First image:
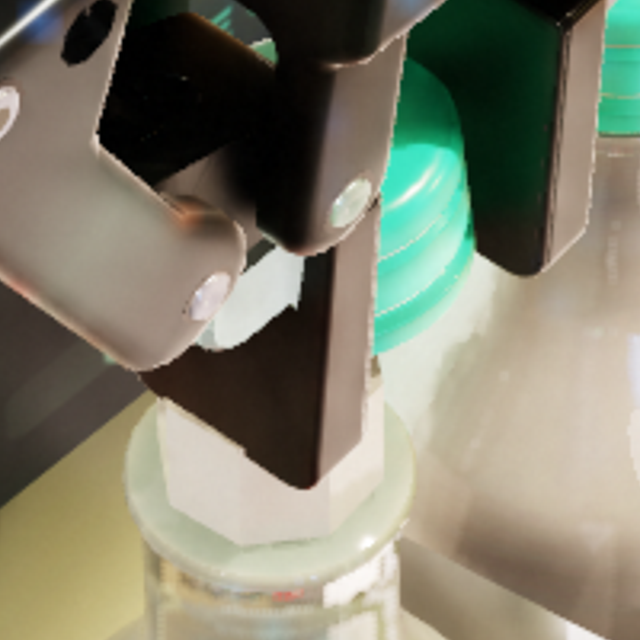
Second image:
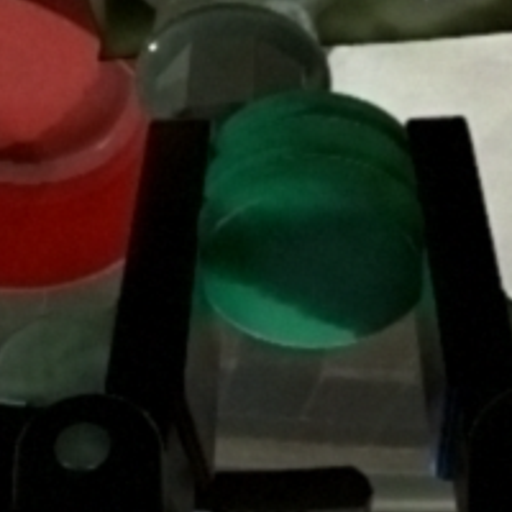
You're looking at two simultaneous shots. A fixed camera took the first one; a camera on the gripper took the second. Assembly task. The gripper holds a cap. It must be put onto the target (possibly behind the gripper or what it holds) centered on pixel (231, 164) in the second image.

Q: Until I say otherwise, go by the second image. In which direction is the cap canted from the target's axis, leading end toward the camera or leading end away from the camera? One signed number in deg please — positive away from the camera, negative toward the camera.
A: 4
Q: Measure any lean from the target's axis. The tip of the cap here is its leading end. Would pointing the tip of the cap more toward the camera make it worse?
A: No
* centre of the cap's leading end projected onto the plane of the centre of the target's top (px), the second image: [311, 151]
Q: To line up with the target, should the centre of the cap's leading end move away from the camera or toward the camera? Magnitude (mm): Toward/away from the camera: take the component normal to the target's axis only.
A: 1.6 mm away
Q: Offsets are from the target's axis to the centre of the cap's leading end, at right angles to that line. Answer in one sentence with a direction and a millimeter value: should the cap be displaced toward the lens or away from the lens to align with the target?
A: It should be displaced 1.6 mm away from the lens.
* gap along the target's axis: 4.4 mm
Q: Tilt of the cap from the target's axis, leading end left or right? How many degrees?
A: 4 deg right
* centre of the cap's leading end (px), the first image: [330, 257]
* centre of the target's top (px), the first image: [268, 360]
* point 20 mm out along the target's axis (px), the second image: [230, 289]
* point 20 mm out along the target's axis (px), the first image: [268, 205]
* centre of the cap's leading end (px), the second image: [314, 176]
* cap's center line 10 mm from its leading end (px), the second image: [313, 234]
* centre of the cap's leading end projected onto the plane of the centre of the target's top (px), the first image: [329, 290]
